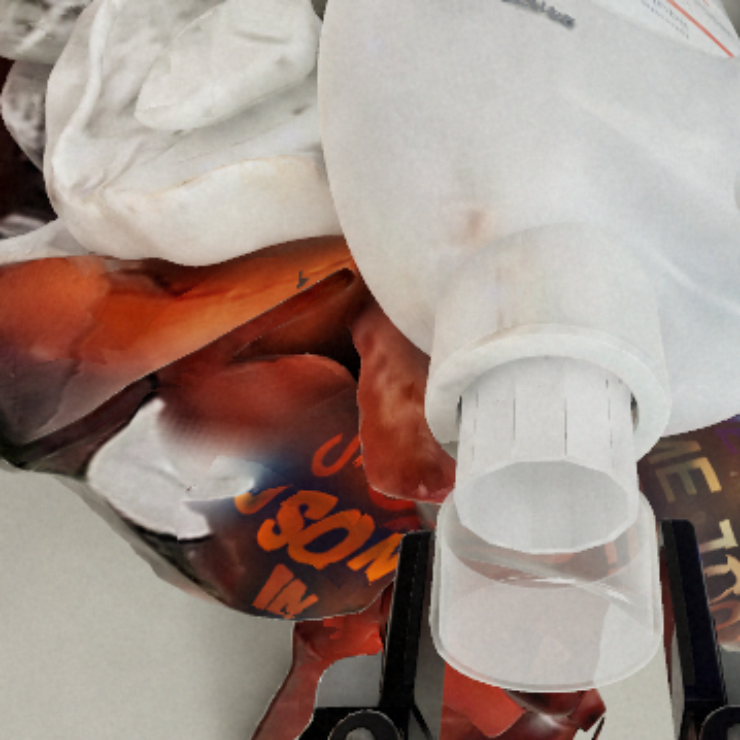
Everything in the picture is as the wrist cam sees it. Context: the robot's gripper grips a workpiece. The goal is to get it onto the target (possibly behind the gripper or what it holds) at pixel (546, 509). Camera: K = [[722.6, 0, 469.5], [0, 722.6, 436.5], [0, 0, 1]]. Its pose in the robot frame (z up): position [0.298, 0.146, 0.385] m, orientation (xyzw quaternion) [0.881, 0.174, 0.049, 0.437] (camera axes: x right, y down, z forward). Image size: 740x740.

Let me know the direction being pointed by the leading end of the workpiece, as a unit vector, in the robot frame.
[0.03, -0.10, -0.99]

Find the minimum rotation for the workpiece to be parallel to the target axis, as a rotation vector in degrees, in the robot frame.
[6, 2, 0]

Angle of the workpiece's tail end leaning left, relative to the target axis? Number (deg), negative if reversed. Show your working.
Leading end at (544, 530)
20 mm back along its center line: (545, 614)
If it were straight, that would be at (544, 619)
The difference has a component of 1.5 px right
At about 5.18 px/mm, that's 1.5 / 5.18 = 0.3 mm
Its tail end leans asin(0.3 / 20) = 1° that way, so its leading end points left
So: -1

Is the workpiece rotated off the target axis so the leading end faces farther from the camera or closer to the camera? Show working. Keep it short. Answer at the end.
If it were straight, the workpiece would be seen about 59° from end-on
It's seen about 53° from end-on
Its tail end leans 59 - 53 = 6° closer to the camera, so its leading end points farther from the camera
So: farther

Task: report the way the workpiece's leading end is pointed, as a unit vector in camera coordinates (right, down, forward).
[0.06, -0.72, 0.69]

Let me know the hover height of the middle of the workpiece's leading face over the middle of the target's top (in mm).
5.2 mm

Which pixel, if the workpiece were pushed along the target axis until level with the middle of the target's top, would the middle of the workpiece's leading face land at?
(544, 510)
